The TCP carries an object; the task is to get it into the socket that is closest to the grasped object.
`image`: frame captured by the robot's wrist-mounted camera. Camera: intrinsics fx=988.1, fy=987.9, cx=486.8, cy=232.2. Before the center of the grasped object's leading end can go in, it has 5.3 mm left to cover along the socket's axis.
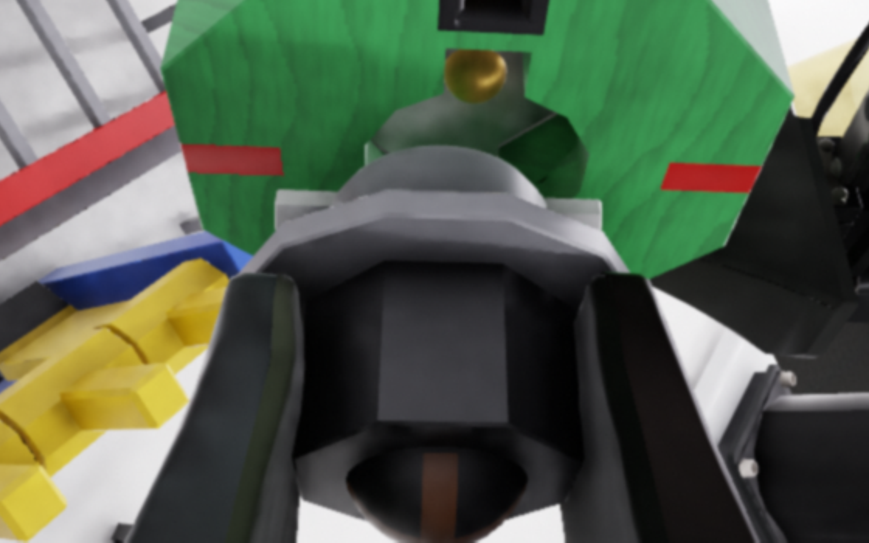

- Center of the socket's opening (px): (477, 167)
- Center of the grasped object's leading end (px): (439, 204)
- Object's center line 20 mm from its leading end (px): (438, 366)
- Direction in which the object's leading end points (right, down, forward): [-0.02, -0.82, 0.57]
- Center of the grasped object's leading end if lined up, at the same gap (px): (477, 204)
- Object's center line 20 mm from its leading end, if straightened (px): (437, 364)
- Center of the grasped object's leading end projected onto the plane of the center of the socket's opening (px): (440, 168)

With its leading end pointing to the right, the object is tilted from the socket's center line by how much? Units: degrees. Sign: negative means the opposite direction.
0

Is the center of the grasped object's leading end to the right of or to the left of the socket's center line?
Left

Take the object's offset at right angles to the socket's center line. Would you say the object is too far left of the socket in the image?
Yes

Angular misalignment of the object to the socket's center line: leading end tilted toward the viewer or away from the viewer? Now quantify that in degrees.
1° toward
